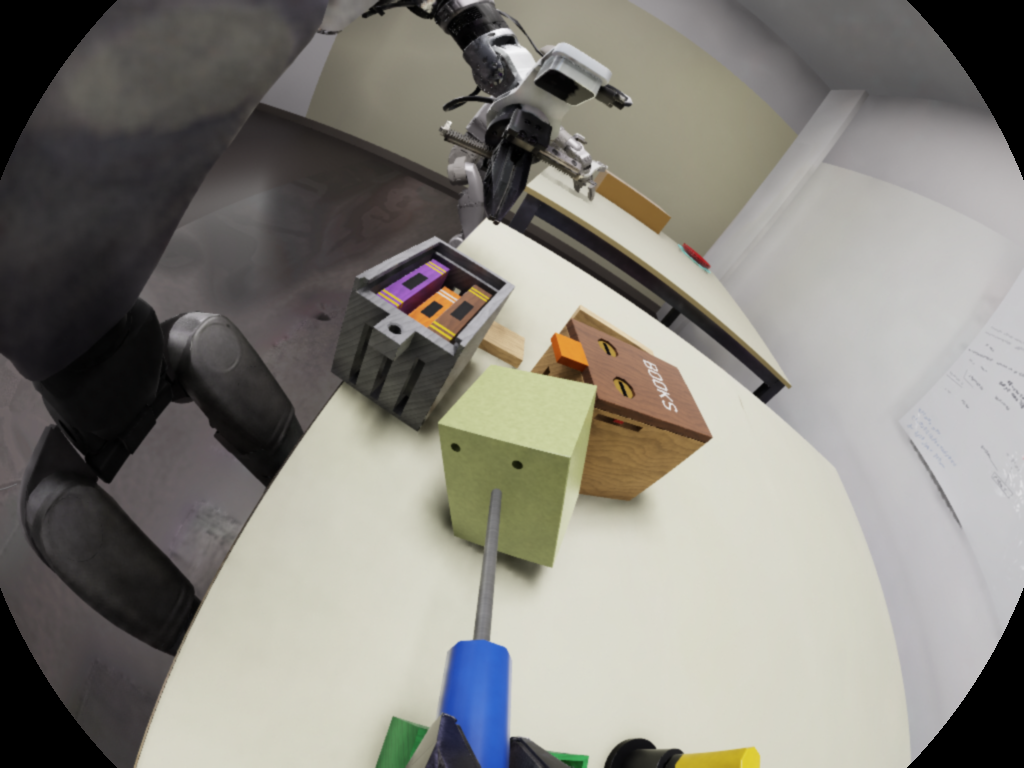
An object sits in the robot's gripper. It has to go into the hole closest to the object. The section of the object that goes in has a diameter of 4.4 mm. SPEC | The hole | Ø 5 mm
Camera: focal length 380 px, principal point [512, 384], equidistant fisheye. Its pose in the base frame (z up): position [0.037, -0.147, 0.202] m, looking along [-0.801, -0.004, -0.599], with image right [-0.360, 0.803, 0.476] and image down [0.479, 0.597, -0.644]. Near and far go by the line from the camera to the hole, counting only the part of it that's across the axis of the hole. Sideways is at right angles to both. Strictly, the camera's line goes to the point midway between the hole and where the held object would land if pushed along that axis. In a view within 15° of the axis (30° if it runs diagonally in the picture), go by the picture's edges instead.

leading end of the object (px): [496, 490]
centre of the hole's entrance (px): [517, 464]
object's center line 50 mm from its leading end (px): [487, 579]
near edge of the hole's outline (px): [519, 461]
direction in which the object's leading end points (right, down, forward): [0.02, -0.30, 0.95]
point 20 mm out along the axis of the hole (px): [499, 496]
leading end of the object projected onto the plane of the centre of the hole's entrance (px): [510, 466]
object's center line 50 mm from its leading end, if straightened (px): [438, 589]
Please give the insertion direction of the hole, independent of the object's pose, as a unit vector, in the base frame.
[-1.00, 0.00, 0.00]
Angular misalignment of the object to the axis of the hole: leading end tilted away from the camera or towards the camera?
away
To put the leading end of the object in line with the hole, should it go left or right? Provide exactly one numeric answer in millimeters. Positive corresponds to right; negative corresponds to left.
+2.2
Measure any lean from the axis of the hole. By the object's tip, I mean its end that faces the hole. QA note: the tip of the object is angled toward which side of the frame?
Left
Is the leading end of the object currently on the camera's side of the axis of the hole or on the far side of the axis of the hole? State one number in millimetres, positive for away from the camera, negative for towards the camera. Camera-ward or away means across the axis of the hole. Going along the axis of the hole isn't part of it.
+2.8
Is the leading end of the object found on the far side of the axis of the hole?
yes
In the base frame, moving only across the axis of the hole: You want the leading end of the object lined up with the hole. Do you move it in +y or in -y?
+y
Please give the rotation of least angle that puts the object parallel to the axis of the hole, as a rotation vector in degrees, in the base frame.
[0, 22, -10]
